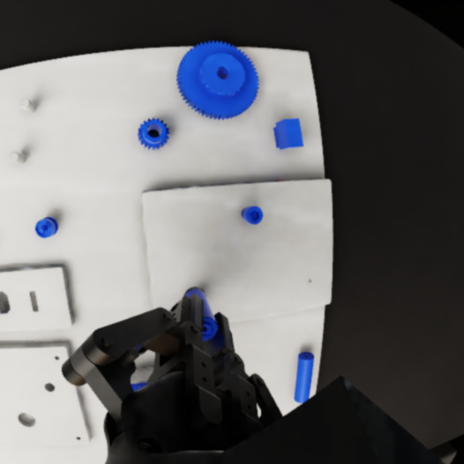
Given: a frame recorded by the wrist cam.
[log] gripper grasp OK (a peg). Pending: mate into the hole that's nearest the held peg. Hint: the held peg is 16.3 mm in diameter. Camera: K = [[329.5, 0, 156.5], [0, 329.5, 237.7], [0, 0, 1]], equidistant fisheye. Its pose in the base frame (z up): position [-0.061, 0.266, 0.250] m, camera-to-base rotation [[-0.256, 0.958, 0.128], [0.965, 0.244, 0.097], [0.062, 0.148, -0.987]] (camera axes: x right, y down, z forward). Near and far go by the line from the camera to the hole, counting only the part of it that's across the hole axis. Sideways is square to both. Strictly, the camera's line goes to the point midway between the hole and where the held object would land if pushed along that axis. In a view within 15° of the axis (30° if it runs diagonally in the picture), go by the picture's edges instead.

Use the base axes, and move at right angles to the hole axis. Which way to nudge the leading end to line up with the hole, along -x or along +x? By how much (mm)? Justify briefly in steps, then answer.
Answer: Move right ≈ 0.5 mm, along [-0.68, 0.73, 0.00]
Move to the far side ≈ -0.2 mm, along [0.73, 0.68, 0.00]
x: 0.5 × -0.68 + -0.2 × 0.73 = -0.5 mm
Answer: -x, 0.5 mm
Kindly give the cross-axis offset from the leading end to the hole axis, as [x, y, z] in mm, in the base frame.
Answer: [-0.5, 0.2, 0.0]
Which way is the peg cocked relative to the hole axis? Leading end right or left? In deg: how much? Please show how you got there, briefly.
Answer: Leading end at [195, 299]
30 mm back along its center line: [200, 316]
If it were straight, that would be at [202, 314]
The difference has a component of 3.1 px left
At about 1.54 px/mm, that's 3.1 / 1.54 = 2.0 mm
Its tail end leans asin(2.0 / 30) = 4° that way, so its leading end points right
Answer: Right, 4 deg
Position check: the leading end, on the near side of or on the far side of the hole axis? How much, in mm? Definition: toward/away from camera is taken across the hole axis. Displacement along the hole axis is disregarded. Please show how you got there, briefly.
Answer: Leading end at [195, 299], hole at [194, 297]
Gap along the axis ≈ 2.1 mm
Pushed straight in, it lands at [194, 298]
Its miss has a component of 0.2 px to the far side
Scale that way ≈ 1.24 px/mm
Offset = 0.2 / 1.24 = 0.2 mm
Answer: Far side, 0.2 mm
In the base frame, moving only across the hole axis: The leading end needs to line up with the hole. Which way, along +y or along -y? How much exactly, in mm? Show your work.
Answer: Move right ≈ 0.5 mm, along [-0.68, 0.73, 0.00]
Move to the far side ≈ -0.2 mm, along [0.73, 0.68, 0.00]
y: 0.5 × 0.73 + -0.2 × 0.68 = 0.2 mm
Answer: +y, 0.2 mm
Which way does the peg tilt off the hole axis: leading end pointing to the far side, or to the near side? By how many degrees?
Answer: Near side, 2 deg
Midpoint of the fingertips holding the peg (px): [200, 320]
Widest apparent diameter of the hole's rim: 23 px
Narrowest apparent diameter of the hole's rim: 21 px
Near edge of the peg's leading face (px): [190, 290]
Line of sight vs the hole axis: 21 deg
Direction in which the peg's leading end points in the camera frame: [-0.01, -0.20, 0.98]
